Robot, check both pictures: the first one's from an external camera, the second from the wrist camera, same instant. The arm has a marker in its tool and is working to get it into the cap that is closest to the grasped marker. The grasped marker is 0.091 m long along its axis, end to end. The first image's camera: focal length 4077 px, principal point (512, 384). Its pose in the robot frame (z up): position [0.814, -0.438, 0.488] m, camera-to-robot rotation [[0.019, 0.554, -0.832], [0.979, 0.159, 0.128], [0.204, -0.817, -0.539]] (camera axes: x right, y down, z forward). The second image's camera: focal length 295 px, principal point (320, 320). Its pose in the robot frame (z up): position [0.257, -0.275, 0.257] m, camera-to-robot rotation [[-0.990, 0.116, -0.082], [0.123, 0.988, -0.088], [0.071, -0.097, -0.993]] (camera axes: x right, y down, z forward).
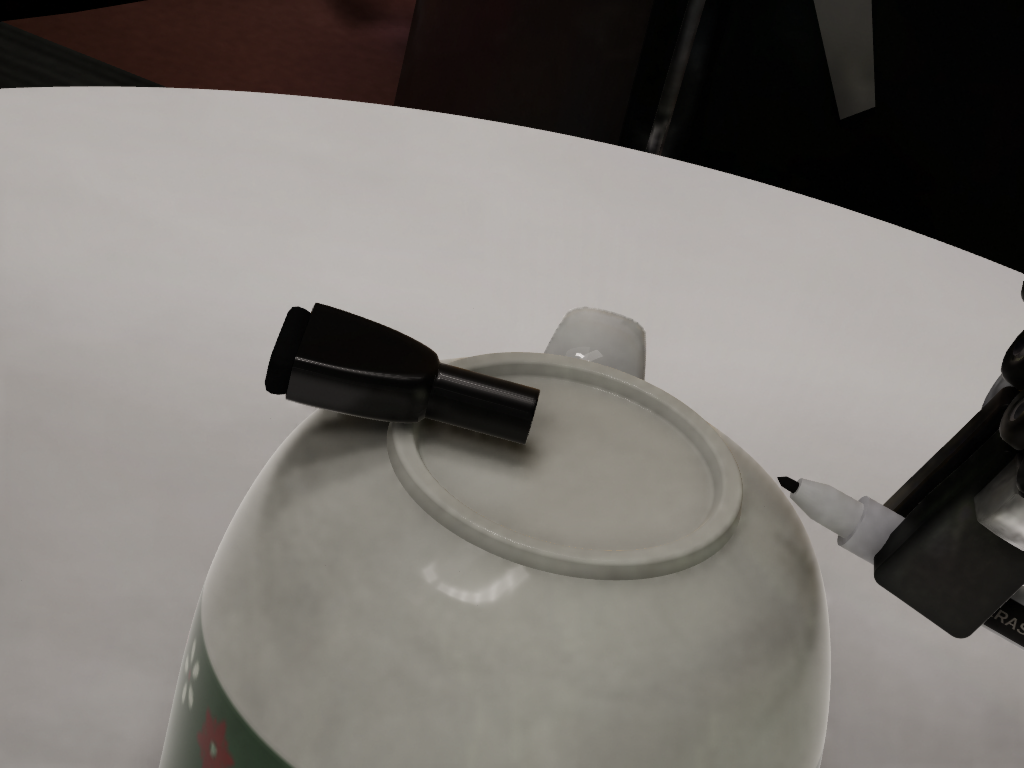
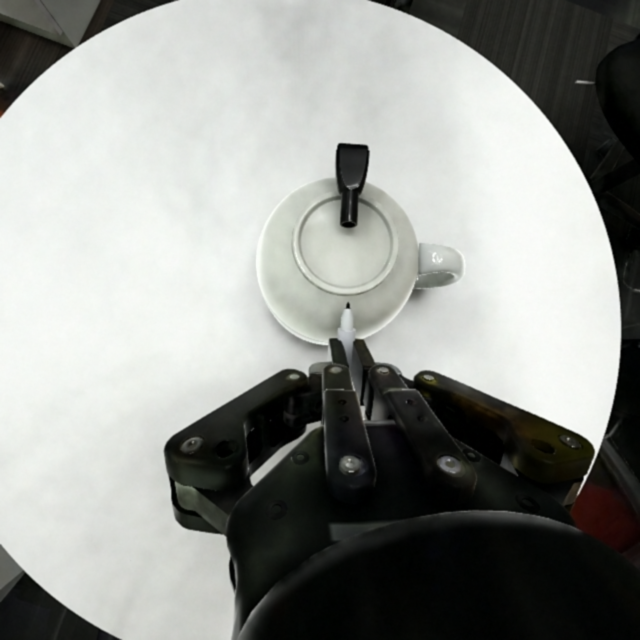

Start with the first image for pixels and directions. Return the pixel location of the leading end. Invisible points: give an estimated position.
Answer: (776, 477)
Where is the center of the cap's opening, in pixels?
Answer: (533, 417)
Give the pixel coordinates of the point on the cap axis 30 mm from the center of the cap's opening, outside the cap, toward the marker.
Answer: (697, 462)
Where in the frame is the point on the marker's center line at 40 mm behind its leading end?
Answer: (965, 585)
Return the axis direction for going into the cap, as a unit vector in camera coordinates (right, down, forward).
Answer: [-0.96, -0.26, 0.02]
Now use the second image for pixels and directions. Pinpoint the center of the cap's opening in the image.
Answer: (348, 224)
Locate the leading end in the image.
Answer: (348, 301)
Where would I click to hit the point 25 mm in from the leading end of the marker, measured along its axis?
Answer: (345, 344)
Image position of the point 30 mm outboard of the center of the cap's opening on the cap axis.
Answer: (345, 276)
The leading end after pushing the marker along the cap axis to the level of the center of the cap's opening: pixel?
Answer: (352, 224)
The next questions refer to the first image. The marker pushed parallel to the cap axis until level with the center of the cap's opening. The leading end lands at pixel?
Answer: (534, 411)
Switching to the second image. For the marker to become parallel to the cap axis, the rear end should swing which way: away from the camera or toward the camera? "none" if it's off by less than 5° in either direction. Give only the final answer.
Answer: Toward
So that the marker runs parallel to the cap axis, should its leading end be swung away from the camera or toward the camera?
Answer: Away
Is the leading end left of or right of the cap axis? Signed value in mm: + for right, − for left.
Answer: +2.0
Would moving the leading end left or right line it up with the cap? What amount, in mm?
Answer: Left, 2.0 mm
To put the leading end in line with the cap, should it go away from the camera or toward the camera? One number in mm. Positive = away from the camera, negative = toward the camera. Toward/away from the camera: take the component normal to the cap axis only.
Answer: -0.3
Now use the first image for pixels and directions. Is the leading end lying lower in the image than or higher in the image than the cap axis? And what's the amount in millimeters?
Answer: Higher, 1.1 mm
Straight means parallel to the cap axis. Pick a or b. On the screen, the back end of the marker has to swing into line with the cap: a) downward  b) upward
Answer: b
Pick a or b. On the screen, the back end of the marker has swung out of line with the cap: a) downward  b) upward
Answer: a
